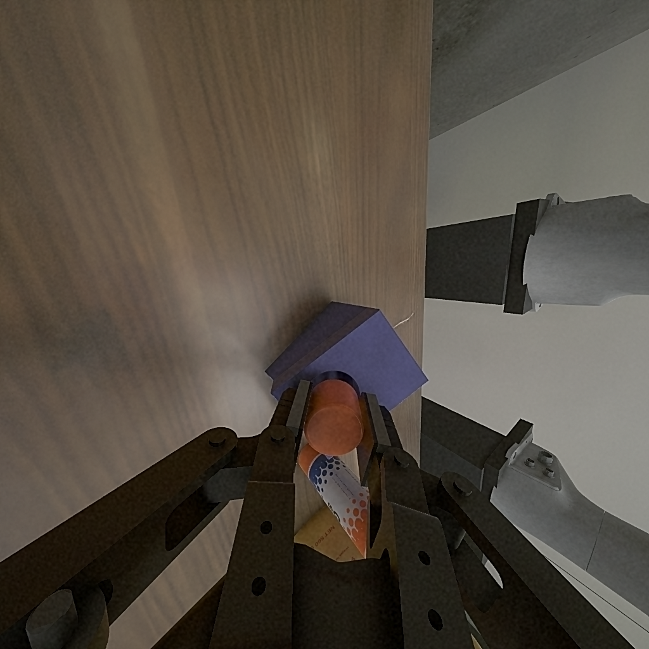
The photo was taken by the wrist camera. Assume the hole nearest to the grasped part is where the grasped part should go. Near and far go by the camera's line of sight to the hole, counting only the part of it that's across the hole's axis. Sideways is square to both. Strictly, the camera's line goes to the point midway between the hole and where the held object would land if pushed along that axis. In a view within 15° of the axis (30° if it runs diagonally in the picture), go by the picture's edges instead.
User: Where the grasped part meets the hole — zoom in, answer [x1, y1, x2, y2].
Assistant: [290, 360, 390, 460]
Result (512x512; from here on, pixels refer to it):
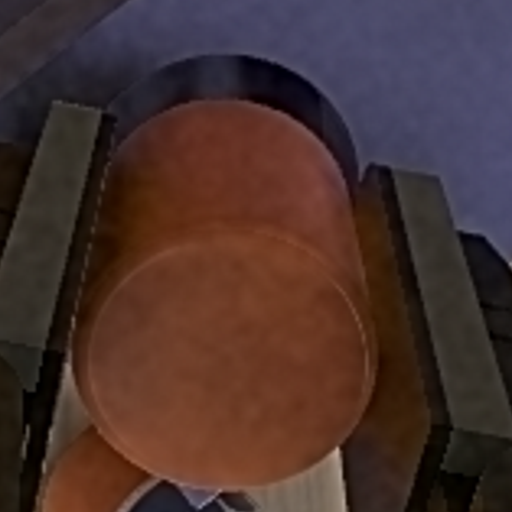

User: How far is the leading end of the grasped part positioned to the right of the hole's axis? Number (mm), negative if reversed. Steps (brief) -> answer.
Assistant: Leading end at x=222, y=215, hole at x=217, y=195
Gap along the axis ≈ 4.2 mm
Pushed straight in, it lands at x=215, y=198
Its miss has a component of 2.6 px to the left
Scale that way ≈ 9.03 px/mm
Offset = 2.6 / 9.03 = 0.3 mm
Answer: -0.3

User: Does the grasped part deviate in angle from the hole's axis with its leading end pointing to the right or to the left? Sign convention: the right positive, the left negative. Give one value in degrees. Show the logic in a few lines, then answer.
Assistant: Leading end at x=222, y=215
20 mm back along its center line: x=223, y=333
If it were straight, that would be at x=261, y=316
The difference has a component of 41.8 px to the left
At about 11.06 px/mm, that's 41.8 / 11.06 = 3.8 mm
Its rear end leans asin(3.8 / 20) = 11° that way, so its leading end points to the right
Answer: 11

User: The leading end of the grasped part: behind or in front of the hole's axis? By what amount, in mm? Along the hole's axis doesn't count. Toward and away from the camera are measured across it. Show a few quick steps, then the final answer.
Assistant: Leading end at x=222, y=215, hole at x=217, y=195
Gap along the axis ≈ 4.2 mm
Pushed straight in, it lands at x=215, y=198
Its miss has a component of 2.6 px away from the viewer
Scale that way ≈ 8.37 px/mm
Offset = 2.6 / 8.37 = 0.3 mm
Answer: 0.3 mm behind
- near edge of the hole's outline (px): x=166, y=64
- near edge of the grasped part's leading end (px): x=179, y=104
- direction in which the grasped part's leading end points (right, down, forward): [0.04, -0.20, 0.98]
